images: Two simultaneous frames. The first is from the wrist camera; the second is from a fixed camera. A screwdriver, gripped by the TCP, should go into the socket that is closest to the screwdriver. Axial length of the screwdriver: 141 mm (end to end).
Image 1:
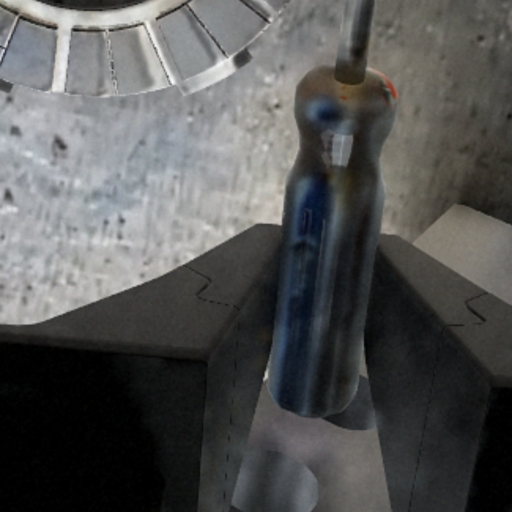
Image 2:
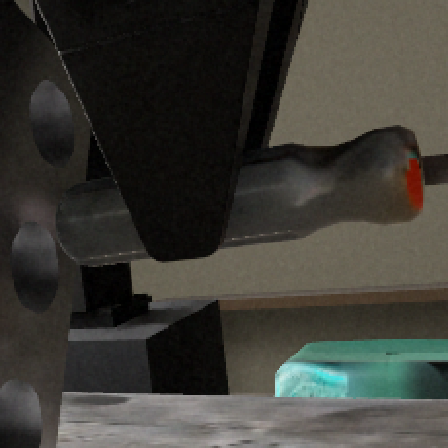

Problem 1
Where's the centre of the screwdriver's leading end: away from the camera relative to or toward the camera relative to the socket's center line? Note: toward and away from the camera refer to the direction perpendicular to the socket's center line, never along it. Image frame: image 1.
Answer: Toward
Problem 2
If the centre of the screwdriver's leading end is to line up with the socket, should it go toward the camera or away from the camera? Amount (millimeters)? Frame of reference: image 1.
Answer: Away, 7 mm
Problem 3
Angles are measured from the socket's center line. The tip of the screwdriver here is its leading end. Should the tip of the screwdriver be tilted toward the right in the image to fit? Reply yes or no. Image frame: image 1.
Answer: no
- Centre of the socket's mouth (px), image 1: (348, 399)
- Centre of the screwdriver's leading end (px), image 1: (308, 401)
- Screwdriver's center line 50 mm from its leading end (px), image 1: (345, 121)
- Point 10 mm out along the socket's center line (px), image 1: (361, 351)
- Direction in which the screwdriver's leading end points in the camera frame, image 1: [-0.08, 0.85, 0.52]
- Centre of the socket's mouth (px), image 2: (36, 267)
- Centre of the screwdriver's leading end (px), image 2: (65, 226)
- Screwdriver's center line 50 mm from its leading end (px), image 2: (368, 188)
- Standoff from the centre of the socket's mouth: 3 mm
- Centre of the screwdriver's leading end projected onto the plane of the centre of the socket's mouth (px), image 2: (52, 228)
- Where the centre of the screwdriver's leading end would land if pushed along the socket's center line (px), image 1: (305, 414)
